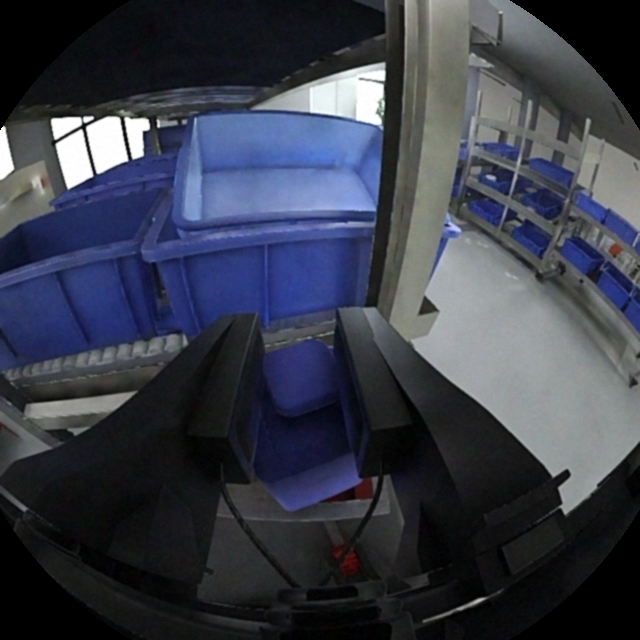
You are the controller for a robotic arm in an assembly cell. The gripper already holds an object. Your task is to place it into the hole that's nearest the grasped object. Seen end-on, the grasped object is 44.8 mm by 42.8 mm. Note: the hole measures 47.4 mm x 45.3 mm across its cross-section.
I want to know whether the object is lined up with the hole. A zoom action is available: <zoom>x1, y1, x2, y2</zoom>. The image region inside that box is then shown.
<zoom>230, 340, 460, 570</zoom>
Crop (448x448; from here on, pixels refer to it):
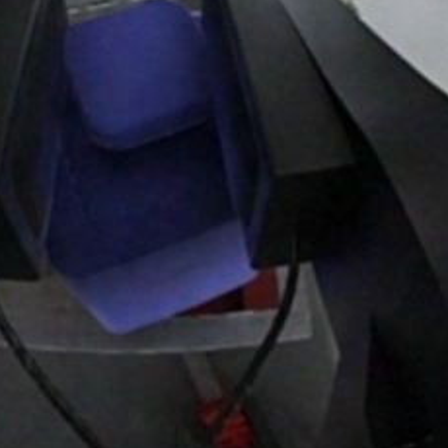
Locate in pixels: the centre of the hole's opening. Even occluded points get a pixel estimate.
(190, 242)
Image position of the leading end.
(157, 243)
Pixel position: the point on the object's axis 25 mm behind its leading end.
(154, 213)
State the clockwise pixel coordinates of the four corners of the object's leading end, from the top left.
(59, 206), (196, 157), (262, 275), (110, 338)
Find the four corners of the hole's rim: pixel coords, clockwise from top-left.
(109, 175), (261, 167), (279, 308), (109, 318)
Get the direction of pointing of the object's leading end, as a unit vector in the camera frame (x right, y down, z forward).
[0.00, 0.76, 0.64]
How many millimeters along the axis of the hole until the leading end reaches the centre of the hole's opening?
Unclear when looking along the axis: about 0 to 7 mm. A look from the side would help.
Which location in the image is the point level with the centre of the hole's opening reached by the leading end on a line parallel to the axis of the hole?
(157, 246)
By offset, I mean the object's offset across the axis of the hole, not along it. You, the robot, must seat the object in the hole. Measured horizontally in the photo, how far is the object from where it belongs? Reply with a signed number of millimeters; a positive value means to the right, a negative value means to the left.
-9.6 mm
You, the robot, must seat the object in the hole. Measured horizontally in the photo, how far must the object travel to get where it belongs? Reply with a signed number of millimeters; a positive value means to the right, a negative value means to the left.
+9.6 mm
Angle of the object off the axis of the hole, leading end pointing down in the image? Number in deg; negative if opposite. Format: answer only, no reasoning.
+5
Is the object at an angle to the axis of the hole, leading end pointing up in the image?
No
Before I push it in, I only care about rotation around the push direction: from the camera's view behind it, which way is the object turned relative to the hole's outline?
Counterclockwise
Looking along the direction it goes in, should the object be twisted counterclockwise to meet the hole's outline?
No.
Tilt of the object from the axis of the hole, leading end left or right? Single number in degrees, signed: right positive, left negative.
0
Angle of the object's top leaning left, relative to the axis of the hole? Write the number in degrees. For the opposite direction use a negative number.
0
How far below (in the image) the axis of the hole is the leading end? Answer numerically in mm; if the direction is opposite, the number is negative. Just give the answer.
+1.3
